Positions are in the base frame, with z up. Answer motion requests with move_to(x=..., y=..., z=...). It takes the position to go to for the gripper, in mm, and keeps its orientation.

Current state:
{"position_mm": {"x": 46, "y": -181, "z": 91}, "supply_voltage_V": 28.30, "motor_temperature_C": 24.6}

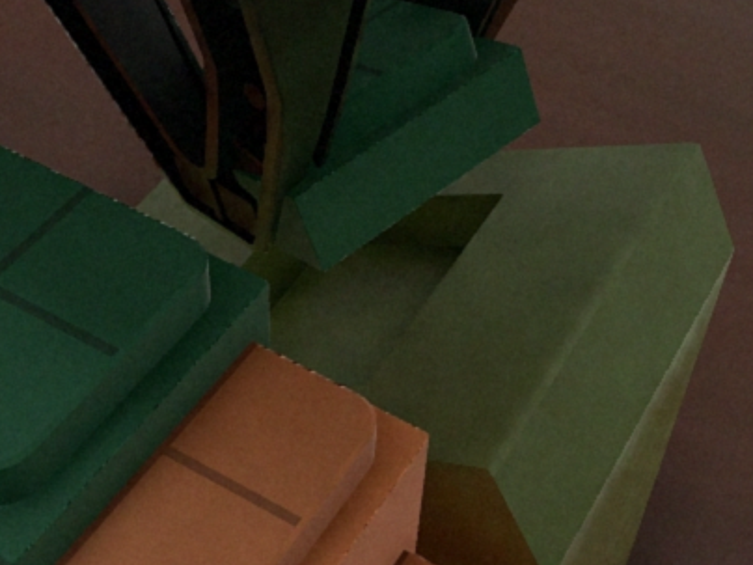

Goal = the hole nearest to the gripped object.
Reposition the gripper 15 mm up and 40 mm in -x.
move_to(x=6, y=-181, z=106)
